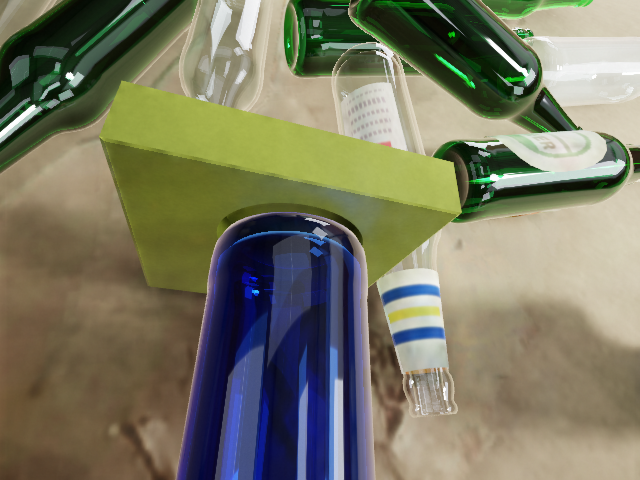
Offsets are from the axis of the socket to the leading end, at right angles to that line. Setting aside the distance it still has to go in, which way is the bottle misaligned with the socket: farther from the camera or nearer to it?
Nearer
